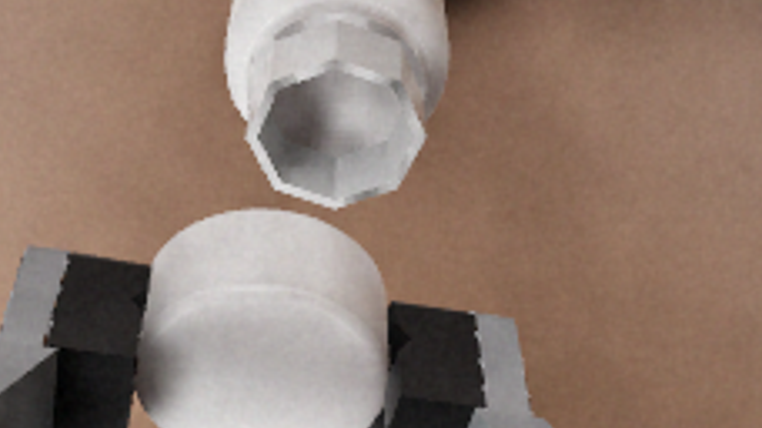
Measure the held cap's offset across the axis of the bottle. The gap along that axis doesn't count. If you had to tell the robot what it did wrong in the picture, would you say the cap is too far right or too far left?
I'd say it's too far left.
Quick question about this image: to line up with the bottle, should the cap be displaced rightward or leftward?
It should be displaced rightward.
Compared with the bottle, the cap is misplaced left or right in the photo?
Left
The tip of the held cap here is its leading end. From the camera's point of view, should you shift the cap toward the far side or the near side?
The near side
